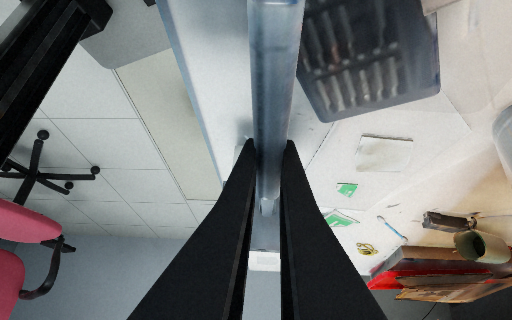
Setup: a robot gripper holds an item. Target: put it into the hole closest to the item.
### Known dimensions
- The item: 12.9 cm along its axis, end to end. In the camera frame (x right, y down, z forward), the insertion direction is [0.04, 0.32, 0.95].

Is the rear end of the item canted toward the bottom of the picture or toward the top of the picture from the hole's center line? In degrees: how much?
9.7° up
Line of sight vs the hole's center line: 10.1°
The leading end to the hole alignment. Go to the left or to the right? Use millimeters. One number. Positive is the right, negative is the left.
0.3
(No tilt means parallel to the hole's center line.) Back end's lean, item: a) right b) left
a
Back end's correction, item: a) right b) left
b
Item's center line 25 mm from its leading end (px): x=267, y=195
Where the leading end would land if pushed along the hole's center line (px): x=267, y=216
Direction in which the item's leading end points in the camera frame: [0.02, 0.47, 0.88]
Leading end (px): x=267, y=212
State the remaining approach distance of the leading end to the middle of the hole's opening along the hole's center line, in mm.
Can't tell exactly when looking along the axis: probably 9 to 28 mm. A side view would help.
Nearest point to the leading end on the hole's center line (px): x=267, y=201
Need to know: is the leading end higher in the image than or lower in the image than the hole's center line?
Lower
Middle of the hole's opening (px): x=267, y=205
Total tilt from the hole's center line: 9.8°
